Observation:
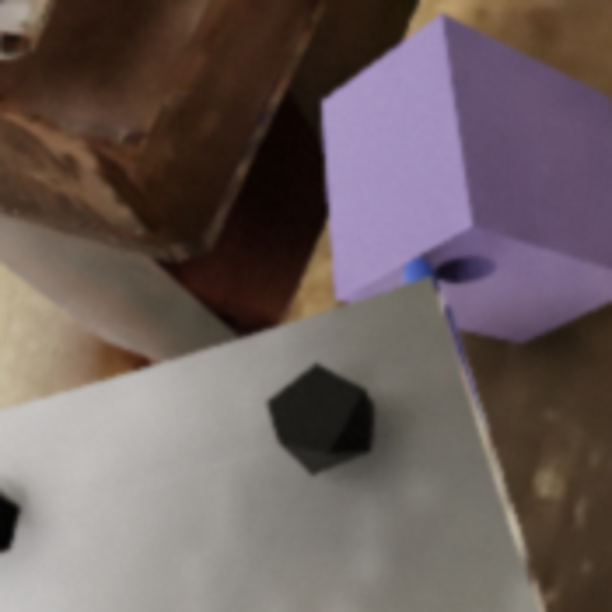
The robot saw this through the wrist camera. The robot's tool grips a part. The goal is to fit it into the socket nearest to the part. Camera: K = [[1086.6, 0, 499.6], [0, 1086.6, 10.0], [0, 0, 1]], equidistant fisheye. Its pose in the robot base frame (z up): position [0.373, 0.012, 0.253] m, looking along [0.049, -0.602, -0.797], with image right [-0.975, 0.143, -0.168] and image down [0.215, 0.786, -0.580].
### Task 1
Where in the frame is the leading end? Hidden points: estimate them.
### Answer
x=416, y=265
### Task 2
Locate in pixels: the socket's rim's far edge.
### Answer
x=466, y=282
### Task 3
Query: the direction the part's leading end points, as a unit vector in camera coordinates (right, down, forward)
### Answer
[-0.27, -0.62, 0.74]
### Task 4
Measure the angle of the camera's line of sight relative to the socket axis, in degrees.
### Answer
66
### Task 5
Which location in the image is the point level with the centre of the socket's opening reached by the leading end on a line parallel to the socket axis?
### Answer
x=415, y=257
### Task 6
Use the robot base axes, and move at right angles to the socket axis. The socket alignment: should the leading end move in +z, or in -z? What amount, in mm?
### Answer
10.4 mm -z
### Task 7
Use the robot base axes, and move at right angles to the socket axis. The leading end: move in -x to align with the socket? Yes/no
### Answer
Yes
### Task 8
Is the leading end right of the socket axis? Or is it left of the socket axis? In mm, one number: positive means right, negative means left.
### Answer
-9.2
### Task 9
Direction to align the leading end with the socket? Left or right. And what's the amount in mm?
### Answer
9.2 mm right
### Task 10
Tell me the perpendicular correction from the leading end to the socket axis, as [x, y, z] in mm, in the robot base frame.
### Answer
[-7.5, 0.0, -10.4]
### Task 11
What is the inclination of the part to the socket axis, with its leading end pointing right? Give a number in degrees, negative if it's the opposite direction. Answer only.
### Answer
-7
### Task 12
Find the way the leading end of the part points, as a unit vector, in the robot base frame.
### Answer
[0.16, -0.97, -0.19]
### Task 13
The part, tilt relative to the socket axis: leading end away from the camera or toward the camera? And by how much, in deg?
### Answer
12° away
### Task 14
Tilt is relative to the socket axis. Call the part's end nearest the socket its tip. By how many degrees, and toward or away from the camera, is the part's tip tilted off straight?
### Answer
12 degrees, away from the camera.
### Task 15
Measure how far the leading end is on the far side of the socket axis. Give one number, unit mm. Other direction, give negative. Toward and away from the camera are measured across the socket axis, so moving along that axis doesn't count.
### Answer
-9.0
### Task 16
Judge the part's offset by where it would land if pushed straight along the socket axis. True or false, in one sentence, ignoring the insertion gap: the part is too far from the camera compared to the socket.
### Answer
False, it is not too far from the camera.
